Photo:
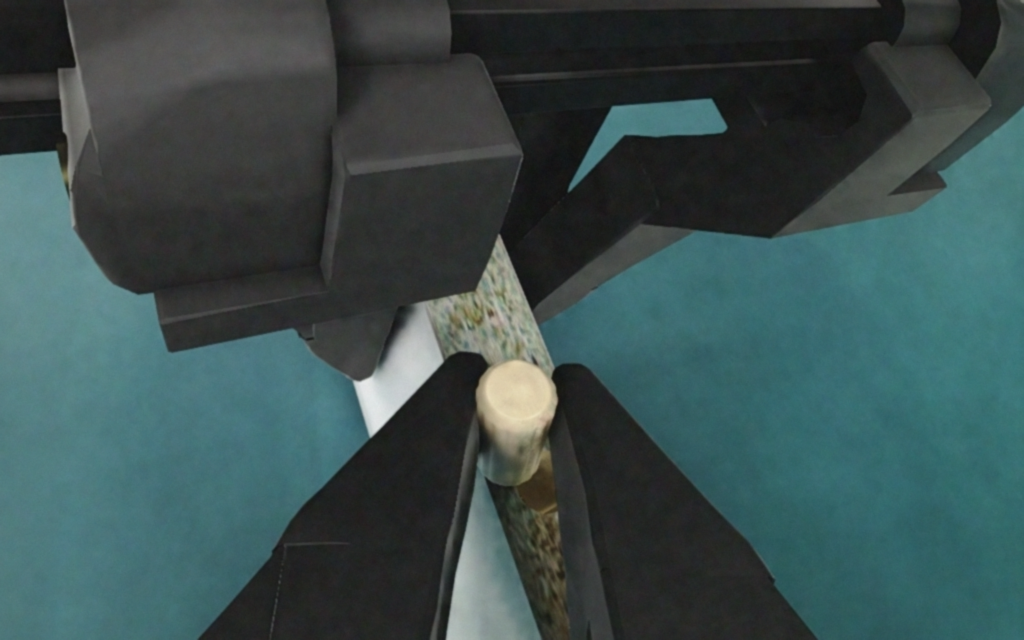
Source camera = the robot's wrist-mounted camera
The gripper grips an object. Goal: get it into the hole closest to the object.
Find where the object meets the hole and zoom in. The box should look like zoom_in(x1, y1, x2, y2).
zoom_in(340, 240, 690, 590)
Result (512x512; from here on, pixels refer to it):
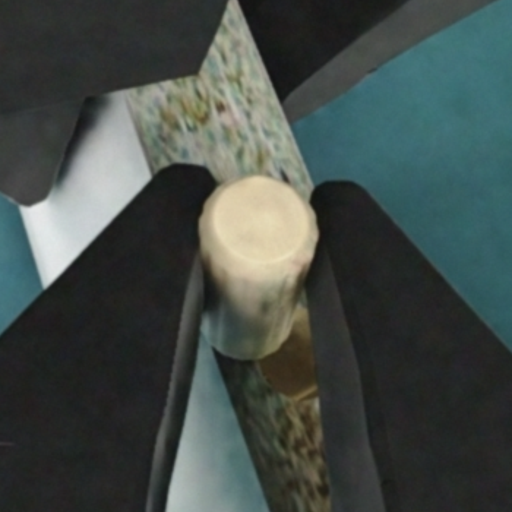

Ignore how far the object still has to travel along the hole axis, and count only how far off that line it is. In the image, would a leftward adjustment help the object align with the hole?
No

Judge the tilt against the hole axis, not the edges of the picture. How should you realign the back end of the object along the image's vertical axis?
Tilt it up

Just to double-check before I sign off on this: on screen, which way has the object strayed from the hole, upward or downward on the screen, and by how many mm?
Upward, 1.2 mm

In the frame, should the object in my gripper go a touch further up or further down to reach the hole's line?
down

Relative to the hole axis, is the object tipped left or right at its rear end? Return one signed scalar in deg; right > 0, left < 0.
-15

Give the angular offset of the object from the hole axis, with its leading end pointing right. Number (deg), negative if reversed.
15
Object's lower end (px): (244, 320)
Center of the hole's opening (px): (300, 353)
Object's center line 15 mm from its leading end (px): (252, 264)
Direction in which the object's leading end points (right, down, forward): [-0.05, 0.44, 0.89]
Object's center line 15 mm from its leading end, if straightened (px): (305, 261)
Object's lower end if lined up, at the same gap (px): (316, 341)
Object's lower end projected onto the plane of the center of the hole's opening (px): (230, 333)
